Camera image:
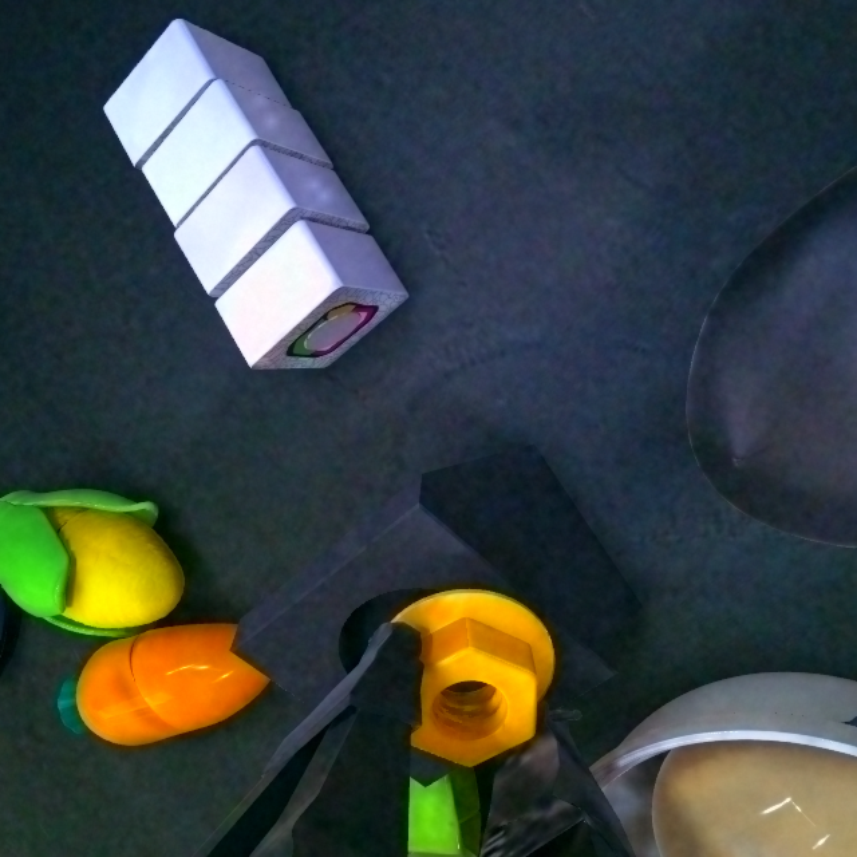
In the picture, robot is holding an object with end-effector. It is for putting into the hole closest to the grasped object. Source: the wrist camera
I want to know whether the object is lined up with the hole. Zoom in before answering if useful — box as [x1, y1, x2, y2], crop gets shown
[180, 310, 710, 840]
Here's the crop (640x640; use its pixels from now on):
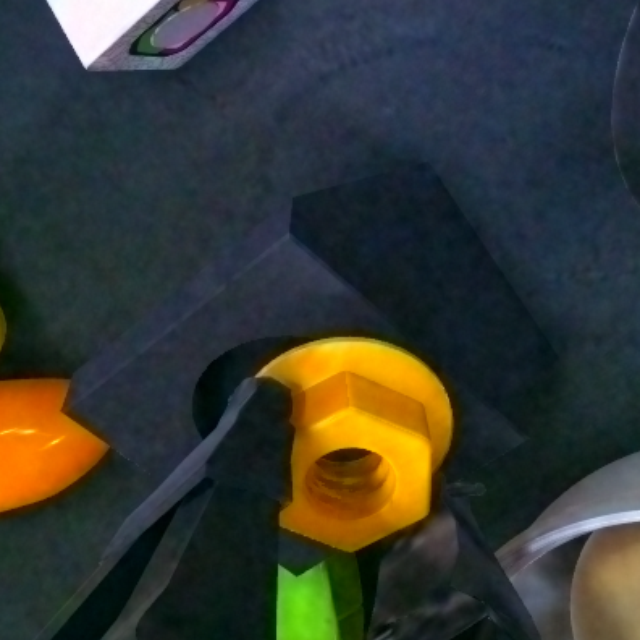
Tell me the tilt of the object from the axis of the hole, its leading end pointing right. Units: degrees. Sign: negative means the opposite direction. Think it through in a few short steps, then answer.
Leading end at [343, 427]
10 mm back along its center line: [348, 472]
If it were straight, that would be at [342, 478]
The difference has a component of 5.7 px right
At about 6.71 px/mm, that's 5.7 / 6.71 = 0.8 mm
Its tail end leans asin(0.8 / 10) = 5° that way, so its leading end points left
So: -5
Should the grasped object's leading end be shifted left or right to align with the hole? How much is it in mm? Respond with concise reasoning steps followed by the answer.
Leading end at [343, 427], hole at [292, 413]
Gap along the axis ≈ 17.1 mm
Pushed straight in, it lands at [344, 353]
Its miss has a component of 49.7 px right
Scale that way ≈ 5.67 px/mm
Offset = 49.7 / 5.67 = 8.8 mm
So: 8.8 mm left
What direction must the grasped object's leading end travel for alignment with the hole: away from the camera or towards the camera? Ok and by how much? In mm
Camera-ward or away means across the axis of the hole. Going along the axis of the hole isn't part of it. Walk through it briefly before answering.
Leading end at [343, 427], hole at [292, 413]
Gap along the axis ≈ 17.1 mm
Pushed straight in, it lands at [344, 353]
Its miss has a component of 62.9 px towards the camera
Scale that way ≈ 4.21 px/mm
Offset = 62.9 / 4.21 = 14.9 mm
So: 14.9 mm away
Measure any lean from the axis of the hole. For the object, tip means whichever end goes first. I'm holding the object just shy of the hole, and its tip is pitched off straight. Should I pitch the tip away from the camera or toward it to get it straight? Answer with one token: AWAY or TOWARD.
TOWARD
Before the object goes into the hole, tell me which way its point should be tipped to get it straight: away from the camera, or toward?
Toward
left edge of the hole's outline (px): [191, 407]
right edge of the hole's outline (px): [393, 419]
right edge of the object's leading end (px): [451, 427]
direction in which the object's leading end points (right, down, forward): [-0.04, -0.41, 0.91]
